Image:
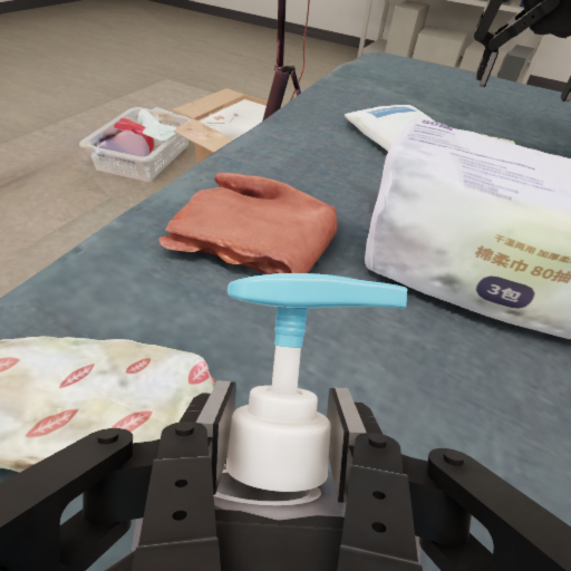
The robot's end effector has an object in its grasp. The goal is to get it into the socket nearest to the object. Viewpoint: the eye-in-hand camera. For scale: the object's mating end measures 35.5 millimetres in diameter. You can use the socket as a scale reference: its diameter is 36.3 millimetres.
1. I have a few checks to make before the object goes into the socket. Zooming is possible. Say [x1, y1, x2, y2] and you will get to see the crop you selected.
[120, 220, 450, 550]
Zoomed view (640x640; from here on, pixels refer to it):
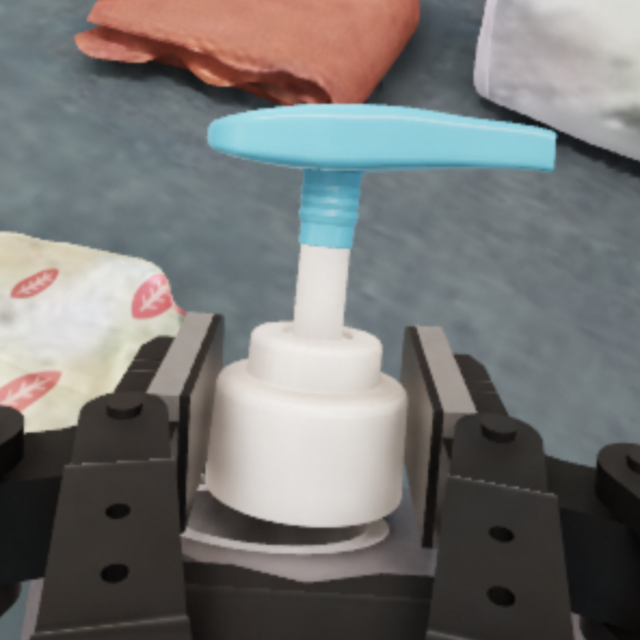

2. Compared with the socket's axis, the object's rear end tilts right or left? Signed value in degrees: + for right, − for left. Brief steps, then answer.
Leading end at (303, 483)
50 mm back along its center line: (329, 207)
If it were straight, that would be at (328, 209)
The difference has a component of 0.7 px left
At about 5.23 px/mm, that's 0.7 / 5.23 = 0.1 mm
Its rear end leans asin(0.1 / 50) = 0° that way
Final answer: 0

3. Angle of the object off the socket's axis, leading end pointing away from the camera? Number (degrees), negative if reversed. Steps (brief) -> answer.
If it were straight, the object would be seen about 78° from end-on
It's seen about 70° from end-on
Its rear end leans 78 - 70 = 8° closer to the camera, so its leading end points farther from the camera
Final answer: +8
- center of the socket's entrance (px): (266, 513)
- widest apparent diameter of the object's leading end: 197 px
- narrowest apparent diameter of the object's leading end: 75 px
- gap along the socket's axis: 5.5 mm
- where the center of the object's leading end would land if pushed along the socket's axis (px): (299, 516)
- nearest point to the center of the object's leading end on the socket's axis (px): (269, 480)
